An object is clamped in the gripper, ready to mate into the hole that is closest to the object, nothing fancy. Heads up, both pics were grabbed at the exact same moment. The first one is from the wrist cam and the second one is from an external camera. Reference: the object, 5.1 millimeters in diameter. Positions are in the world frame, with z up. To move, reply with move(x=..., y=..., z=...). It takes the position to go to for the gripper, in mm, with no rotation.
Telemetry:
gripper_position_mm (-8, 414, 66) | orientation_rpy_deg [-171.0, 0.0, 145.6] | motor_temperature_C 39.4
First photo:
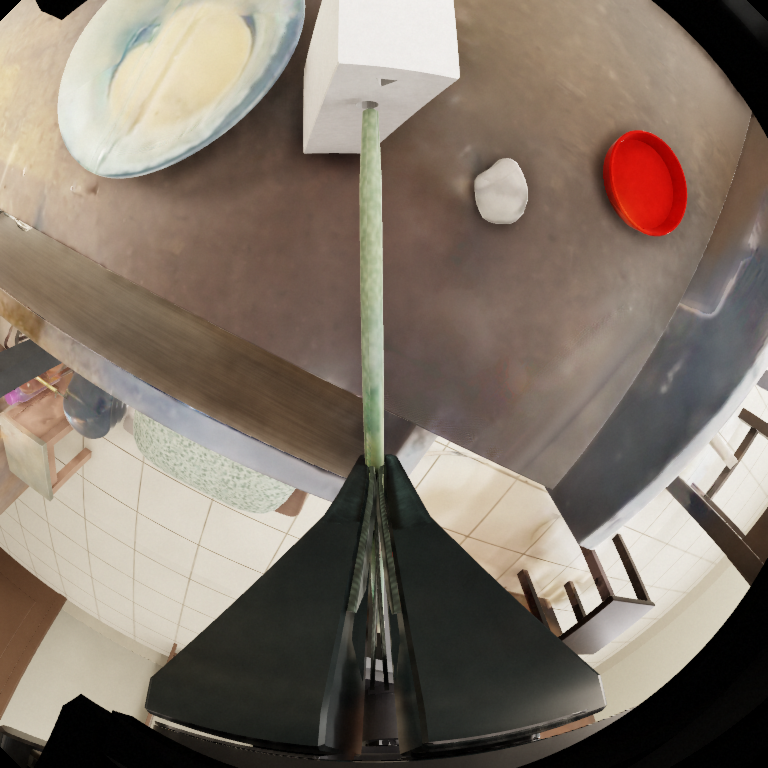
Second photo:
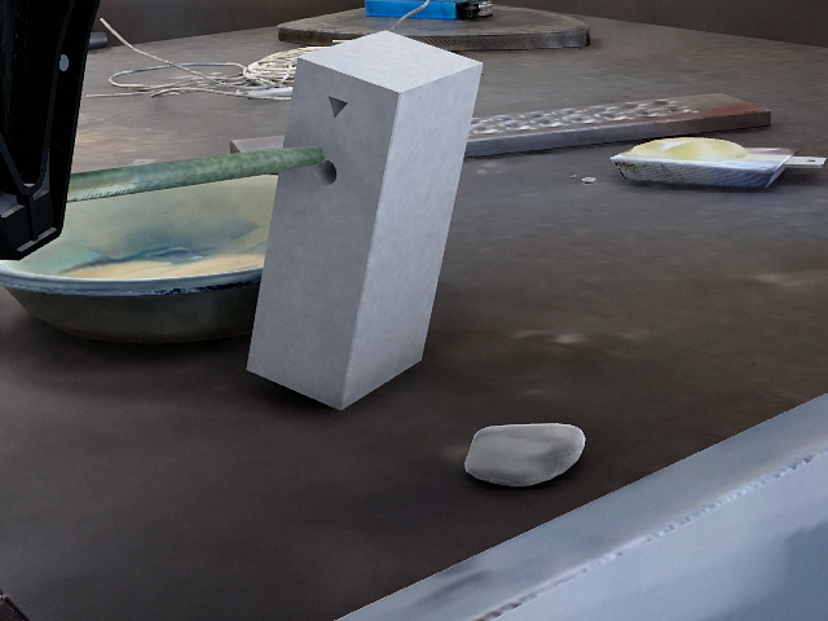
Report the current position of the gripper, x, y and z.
(-8, 414, 66)
